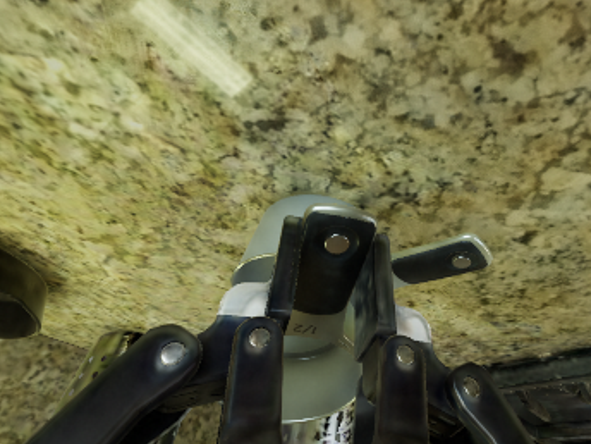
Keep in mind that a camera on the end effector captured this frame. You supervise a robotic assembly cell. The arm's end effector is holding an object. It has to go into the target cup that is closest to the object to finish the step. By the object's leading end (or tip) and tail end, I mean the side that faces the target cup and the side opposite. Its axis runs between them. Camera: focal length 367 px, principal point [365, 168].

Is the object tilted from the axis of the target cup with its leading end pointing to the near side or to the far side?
far side
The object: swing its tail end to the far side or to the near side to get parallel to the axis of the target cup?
far side
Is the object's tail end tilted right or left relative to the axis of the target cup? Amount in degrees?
6 degrees right
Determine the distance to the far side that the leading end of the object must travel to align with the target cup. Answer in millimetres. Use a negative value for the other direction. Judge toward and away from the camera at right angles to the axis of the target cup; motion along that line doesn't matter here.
1.9
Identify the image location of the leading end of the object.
[294, 320]
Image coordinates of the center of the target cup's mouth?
[306, 296]
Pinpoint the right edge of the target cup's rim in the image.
[377, 309]
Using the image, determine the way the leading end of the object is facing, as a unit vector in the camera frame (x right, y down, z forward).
[-0.08, -0.51, 0.86]
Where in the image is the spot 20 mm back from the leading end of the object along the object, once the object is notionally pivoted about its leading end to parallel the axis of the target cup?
[285, 359]
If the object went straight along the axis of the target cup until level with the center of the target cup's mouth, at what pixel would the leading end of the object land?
[300, 293]
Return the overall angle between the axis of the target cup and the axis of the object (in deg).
16
